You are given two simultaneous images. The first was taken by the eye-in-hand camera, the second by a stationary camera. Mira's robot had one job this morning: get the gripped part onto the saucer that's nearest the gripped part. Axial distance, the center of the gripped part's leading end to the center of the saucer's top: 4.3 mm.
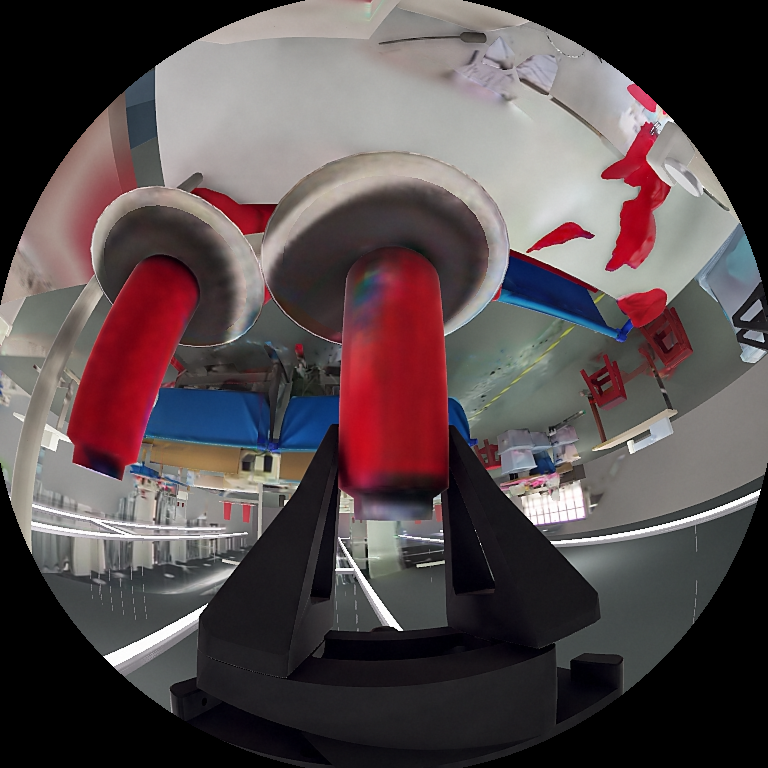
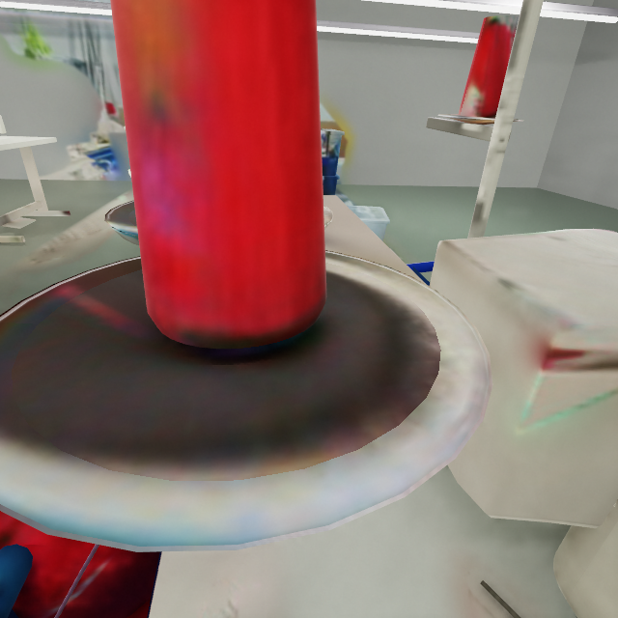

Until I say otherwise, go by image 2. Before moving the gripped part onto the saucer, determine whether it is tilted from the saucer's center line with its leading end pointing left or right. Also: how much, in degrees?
1° right
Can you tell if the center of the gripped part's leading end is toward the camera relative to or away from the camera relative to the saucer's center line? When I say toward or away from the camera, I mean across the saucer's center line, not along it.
toward
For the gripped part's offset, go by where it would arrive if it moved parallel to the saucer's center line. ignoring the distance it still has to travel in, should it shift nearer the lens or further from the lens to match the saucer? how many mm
further from the lens, 2.7 mm
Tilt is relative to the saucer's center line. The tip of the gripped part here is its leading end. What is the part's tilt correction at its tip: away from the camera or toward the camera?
The tip needs 4° away from the camera.
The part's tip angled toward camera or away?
toward
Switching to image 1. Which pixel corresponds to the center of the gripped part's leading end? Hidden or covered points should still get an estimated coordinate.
(392, 281)
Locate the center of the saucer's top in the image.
(387, 274)
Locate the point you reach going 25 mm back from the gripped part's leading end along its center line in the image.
(393, 316)
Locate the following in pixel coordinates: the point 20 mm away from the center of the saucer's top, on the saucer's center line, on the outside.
(390, 300)
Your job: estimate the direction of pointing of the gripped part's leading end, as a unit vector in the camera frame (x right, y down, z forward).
[0.01, -0.88, 0.48]
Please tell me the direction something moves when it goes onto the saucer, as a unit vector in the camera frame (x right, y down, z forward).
[-0.05, -0.87, 0.48]
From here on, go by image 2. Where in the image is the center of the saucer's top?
(244, 317)
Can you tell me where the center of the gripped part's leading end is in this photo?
(241, 308)
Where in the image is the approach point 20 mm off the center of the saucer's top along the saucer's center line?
(241, 251)
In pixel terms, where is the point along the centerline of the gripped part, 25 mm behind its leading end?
(234, 217)
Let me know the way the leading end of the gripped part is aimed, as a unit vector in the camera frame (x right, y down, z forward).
[0.00, 0.91, 0.41]
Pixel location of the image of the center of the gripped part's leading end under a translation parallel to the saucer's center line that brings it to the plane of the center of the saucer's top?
(241, 322)
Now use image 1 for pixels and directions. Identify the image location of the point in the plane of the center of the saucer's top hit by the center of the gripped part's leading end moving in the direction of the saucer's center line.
(392, 276)
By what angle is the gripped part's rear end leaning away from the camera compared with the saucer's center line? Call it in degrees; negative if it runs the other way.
0
